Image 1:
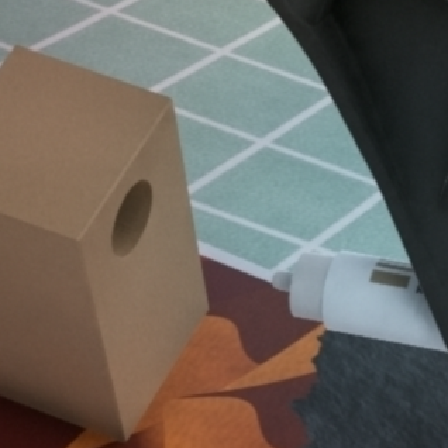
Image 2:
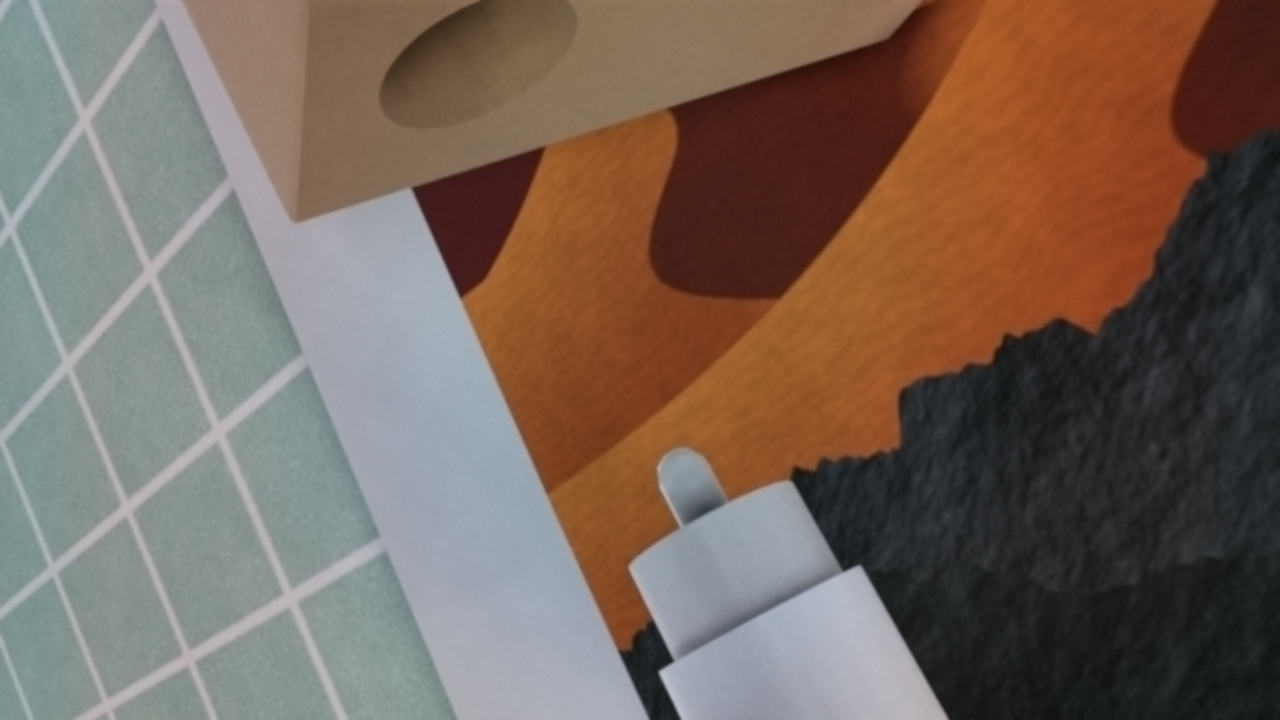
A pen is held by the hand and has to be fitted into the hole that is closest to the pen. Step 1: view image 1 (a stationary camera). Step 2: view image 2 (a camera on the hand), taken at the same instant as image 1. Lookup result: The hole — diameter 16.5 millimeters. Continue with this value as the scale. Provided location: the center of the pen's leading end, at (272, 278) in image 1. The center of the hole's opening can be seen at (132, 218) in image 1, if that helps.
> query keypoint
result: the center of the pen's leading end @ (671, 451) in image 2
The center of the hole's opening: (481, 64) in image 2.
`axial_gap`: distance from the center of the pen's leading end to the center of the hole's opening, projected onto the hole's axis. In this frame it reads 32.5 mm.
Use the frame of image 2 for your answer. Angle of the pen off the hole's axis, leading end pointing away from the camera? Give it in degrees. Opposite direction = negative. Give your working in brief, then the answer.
Leading end at (671, 451)
10 mm back along its center line: (737, 576)
If it were straight, that would be at (738, 575)
The difference has a component of 2.0 px closer to the camera
At about 1.27 px/mm, that's 2.0 / 1.27 = 1.6 mm
Its tail end leans asin(1.6 / 10) = 9° that way, so its leading end points farther from the camera
=> 9

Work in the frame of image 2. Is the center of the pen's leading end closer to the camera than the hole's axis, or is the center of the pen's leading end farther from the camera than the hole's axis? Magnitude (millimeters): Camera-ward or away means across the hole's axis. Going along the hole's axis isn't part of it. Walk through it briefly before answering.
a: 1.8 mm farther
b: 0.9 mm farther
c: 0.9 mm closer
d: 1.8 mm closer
Image 2: leading end at (671, 451), hole at (481, 64)
Image 1: leading end at (272, 278), hole at (132, 218)
Let g be the gap along the axis, d the offset away from image 2's camera, and s the offset to the right in image 2
s ≈ -1.1 mm
In image 2 it looks 29.7 mm out along the axis: 0.89 g + 0.46 d = 29.7
In image 1 it looks 1.7 mm across the axis (down is positive): 0.99 d + 0.1 s = 1.7
Solving: g = 32.4 mm, d = 1.8 mm
=> a
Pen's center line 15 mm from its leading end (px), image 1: (344, 291)
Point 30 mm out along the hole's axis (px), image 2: (668, 412)
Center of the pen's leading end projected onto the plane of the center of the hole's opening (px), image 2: (473, 81)
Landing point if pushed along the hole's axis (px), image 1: (126, 226)
